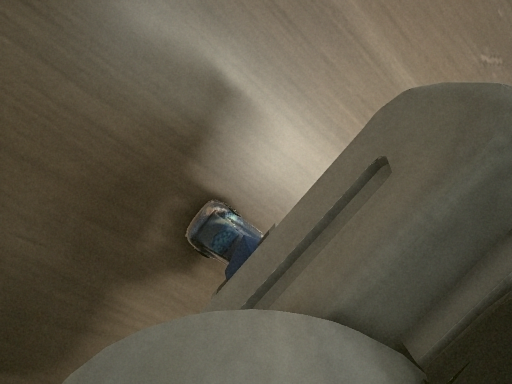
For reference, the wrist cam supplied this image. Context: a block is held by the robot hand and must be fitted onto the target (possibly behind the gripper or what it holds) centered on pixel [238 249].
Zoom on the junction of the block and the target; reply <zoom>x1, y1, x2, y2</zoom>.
<zoom>180, 220, 290, 330</zoom>
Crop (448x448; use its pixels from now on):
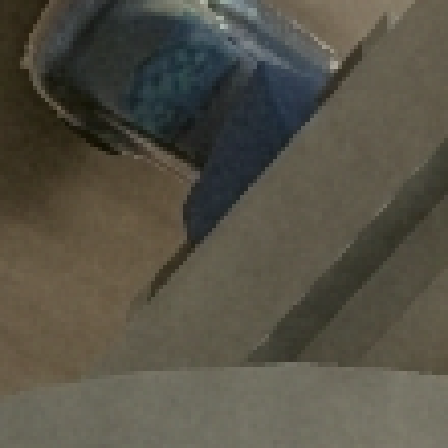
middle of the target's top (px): [239, 120]
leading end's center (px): [299, 162]
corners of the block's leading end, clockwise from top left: [258, 57], [417, 115], [336, 260], [179, 209]
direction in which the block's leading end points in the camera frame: [-0.19, -0.33, 0.92]
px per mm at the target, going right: 6.7
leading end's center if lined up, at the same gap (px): [262, 155]
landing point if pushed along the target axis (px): [274, 127]

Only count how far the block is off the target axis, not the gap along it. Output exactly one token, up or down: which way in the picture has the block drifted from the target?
down

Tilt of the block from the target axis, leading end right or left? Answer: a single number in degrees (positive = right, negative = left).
7

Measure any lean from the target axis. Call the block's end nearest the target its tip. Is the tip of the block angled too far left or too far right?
Too far right

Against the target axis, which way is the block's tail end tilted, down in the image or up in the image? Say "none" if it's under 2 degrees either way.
down

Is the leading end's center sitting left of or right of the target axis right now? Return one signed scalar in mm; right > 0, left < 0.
5
